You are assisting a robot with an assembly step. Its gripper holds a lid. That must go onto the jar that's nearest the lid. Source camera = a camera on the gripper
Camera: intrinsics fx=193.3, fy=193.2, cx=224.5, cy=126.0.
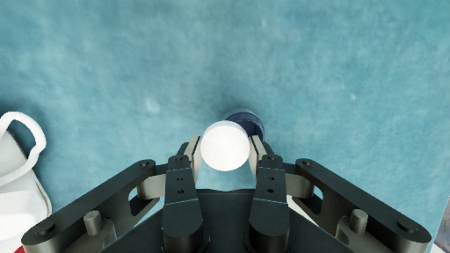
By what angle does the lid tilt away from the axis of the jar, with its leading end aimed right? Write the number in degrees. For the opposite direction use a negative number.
4
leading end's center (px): (225, 143)
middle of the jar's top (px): (244, 138)
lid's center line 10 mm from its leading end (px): (225, 148)
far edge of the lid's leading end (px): (232, 163)
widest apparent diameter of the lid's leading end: 47 px
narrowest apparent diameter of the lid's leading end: 43 px
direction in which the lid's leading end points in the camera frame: [0.00, -0.31, 0.95]
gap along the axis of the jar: 2.2 mm
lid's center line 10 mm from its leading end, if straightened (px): (226, 147)
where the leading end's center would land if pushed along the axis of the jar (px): (225, 142)
